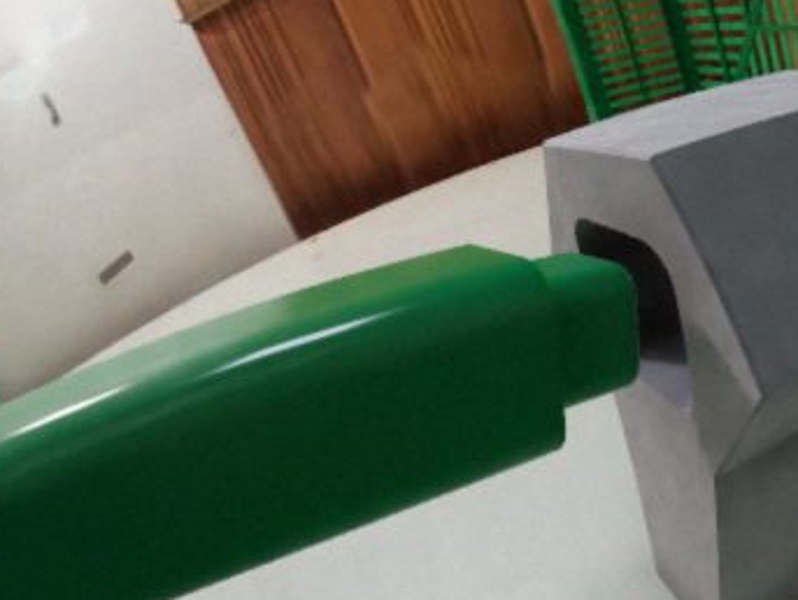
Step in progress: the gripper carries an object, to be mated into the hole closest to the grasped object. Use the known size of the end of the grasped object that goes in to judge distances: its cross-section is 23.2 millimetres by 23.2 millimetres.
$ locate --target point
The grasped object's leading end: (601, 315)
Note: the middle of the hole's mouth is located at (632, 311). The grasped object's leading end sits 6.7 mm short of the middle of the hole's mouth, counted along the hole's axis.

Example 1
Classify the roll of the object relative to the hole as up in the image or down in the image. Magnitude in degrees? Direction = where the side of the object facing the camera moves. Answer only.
2° up
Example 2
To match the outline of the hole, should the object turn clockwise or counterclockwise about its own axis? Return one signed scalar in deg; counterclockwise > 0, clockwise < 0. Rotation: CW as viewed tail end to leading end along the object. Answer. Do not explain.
-2
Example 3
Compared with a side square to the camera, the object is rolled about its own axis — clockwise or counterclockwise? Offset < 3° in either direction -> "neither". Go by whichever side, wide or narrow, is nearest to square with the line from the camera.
Clockwise
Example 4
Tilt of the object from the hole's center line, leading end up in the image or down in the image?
Down
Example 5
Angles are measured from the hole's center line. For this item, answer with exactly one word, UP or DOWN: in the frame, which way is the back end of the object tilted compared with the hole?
UP
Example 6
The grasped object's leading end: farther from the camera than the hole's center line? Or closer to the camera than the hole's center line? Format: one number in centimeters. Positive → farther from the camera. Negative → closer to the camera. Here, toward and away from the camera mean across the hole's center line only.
-0.59
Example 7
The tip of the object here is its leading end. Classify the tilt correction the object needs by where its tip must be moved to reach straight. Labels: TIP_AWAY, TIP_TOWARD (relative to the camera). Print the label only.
TIP_TOWARD
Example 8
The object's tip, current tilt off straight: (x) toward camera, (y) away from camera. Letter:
y
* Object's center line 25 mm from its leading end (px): (423, 369)
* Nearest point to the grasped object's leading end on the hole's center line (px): (592, 330)
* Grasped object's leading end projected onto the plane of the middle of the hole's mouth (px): (643, 296)
